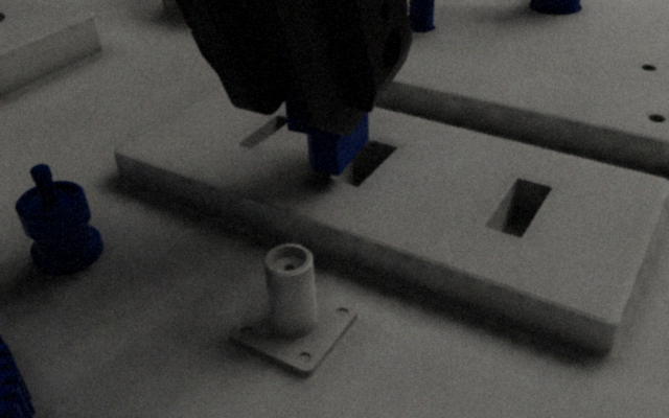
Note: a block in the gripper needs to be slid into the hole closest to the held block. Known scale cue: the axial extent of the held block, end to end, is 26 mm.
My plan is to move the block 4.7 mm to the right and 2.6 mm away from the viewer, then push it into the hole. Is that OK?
Yes. It's already straight, so go ahead.

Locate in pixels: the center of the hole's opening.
(359, 160)

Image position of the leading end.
(338, 153)

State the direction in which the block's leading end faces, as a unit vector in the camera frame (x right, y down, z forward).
[0.05, 0.81, 0.58]

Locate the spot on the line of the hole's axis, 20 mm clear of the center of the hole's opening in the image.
(357, 79)

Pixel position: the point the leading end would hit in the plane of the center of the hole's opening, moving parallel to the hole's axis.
(338, 167)
